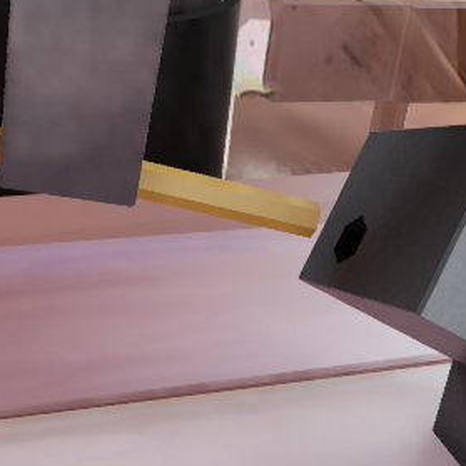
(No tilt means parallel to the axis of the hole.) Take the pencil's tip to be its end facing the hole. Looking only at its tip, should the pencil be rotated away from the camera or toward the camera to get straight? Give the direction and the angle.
Away from the camera, 6°
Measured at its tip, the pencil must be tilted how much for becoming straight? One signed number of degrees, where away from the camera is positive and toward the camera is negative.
+6°
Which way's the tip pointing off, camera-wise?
Toward the camera.
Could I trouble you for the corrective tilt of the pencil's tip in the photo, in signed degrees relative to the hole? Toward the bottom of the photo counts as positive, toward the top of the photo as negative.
+15°
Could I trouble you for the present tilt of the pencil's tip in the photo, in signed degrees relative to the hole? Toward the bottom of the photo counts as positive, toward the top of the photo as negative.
-15°
